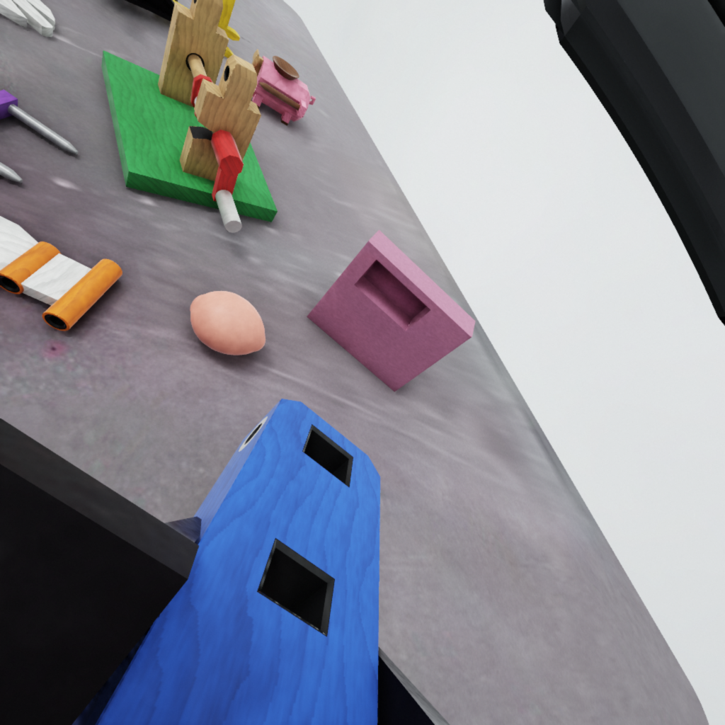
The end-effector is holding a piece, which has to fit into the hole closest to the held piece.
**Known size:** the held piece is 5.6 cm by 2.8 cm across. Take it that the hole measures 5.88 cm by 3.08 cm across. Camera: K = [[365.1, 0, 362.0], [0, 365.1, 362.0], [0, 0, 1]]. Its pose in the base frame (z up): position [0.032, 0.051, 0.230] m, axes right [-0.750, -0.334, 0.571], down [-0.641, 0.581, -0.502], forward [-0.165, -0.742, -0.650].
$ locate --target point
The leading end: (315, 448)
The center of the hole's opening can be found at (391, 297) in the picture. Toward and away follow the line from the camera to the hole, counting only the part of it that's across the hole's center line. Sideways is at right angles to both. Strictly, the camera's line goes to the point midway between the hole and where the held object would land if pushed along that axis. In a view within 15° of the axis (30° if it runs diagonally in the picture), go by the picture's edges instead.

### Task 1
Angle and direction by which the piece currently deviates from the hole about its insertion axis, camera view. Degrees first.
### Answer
2° clockwise

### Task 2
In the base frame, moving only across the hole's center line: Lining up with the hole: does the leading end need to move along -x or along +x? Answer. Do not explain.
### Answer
+x

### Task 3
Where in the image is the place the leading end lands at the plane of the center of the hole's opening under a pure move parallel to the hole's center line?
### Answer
(404, 290)

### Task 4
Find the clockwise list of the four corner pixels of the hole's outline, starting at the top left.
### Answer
(376, 259), (430, 310), (405, 331), (354, 284)

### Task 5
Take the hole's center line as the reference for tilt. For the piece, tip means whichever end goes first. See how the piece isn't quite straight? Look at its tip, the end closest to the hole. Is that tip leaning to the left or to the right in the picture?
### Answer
Left

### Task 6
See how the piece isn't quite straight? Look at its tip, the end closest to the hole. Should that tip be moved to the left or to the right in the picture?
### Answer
Right

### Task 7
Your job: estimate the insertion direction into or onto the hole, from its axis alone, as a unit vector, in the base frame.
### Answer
[0.00, -1.00, 0.00]

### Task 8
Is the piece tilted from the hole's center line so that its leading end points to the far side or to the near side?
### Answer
Far side

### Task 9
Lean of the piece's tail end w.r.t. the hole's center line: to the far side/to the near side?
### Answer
Near side

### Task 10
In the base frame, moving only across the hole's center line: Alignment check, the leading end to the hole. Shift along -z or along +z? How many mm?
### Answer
-z, 12.2 mm

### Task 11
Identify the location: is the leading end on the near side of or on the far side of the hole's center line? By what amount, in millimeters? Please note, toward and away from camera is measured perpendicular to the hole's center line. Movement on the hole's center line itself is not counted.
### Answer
Near side, 11.0 mm

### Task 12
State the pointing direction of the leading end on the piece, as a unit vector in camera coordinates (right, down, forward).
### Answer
[0.05, -0.36, 0.93]

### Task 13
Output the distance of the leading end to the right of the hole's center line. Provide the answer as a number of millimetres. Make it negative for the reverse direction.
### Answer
6.5

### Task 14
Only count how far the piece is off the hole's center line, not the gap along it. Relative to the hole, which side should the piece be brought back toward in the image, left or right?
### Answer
Left

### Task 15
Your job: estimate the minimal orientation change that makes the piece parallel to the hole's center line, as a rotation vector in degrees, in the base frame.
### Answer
[-23, 0, -2]
